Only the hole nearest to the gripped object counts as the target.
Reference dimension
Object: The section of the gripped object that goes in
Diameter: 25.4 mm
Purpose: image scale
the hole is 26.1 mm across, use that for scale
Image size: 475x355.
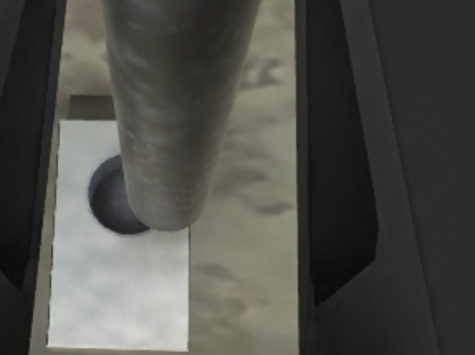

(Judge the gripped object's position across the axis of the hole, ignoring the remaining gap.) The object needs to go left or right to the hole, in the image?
Left
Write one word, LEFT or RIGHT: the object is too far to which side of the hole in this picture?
RIGHT
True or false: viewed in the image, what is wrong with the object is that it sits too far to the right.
True
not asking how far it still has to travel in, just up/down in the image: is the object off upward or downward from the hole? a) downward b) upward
a
